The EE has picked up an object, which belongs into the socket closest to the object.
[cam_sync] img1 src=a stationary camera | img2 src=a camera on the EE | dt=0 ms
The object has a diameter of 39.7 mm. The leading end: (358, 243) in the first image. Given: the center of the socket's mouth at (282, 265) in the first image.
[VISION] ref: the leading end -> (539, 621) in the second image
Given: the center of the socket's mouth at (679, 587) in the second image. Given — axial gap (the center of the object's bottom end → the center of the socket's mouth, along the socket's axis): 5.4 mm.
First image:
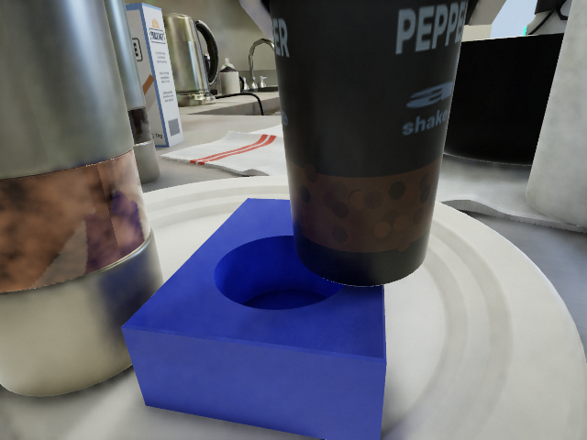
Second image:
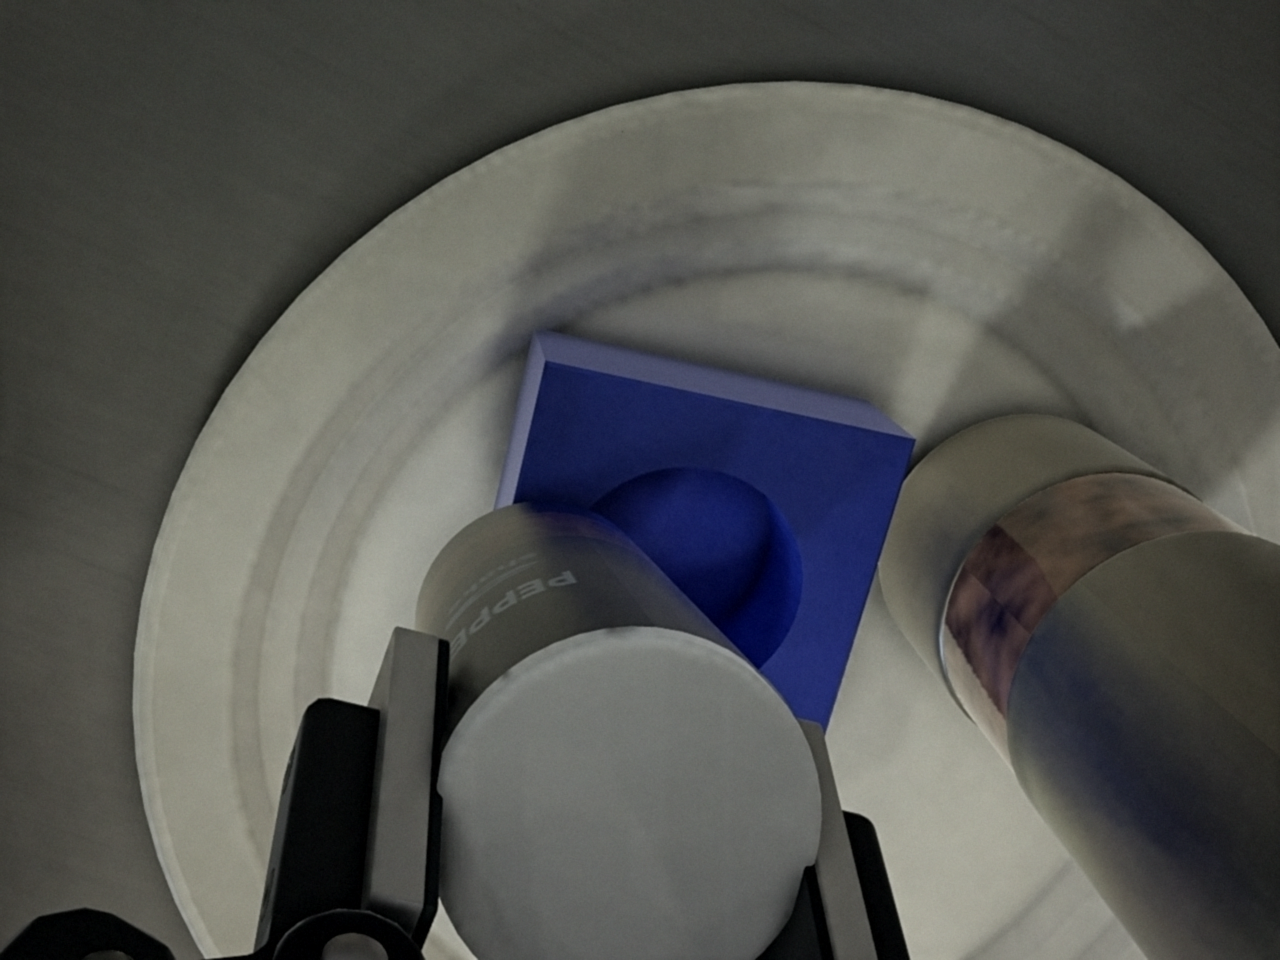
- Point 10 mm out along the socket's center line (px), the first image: (280, 237)
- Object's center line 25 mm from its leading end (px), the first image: (360, 169)
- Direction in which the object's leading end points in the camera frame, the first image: [0.09, 0.83, 0.54]
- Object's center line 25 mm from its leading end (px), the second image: (557, 662)
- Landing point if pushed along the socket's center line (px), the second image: (537, 608)
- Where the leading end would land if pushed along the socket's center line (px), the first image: (357, 258)
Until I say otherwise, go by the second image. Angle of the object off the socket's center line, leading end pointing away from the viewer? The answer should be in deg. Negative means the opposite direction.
8
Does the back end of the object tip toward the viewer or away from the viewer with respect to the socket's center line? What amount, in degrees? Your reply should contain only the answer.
Toward, 8 deg
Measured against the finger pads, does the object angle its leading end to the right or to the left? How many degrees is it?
0 deg
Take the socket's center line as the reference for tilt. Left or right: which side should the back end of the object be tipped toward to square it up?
Left
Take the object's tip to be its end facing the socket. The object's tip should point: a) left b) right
b
